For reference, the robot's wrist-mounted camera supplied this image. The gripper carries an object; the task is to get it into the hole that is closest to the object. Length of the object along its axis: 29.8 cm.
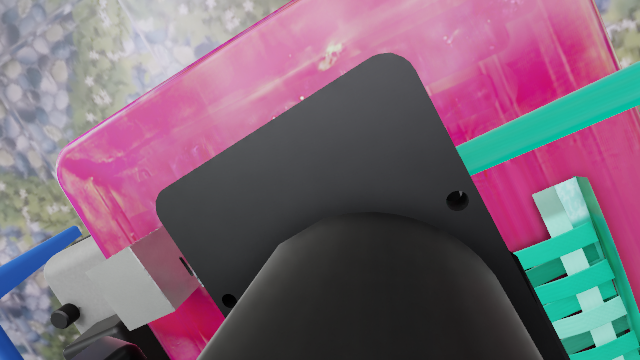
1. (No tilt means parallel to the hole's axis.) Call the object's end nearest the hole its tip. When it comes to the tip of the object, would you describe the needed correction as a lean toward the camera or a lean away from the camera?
Toward
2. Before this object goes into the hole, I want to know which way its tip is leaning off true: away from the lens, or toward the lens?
Away from the lens
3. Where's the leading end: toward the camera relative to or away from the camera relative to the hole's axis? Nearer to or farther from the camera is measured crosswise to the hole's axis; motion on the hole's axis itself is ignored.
Toward
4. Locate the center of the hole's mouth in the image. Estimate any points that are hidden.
(186,266)
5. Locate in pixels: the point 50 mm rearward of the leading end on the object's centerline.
(247,255)
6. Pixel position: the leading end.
(196,278)
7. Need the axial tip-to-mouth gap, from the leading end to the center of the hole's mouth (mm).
7.0 mm
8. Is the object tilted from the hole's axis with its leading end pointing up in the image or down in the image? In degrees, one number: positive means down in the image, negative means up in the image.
-1
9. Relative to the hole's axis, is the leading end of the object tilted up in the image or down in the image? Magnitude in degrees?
Up, 1°
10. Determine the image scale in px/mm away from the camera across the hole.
1.1
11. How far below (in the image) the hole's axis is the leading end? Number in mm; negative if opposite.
10.9
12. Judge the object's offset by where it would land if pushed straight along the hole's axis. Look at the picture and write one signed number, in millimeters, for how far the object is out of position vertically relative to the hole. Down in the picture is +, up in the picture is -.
+10.9 mm
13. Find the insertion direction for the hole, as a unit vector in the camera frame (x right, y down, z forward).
[-0.82, 0.44, 0.36]
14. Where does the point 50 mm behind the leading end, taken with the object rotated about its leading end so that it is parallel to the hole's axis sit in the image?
(249,252)
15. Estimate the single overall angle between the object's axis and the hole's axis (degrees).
4°
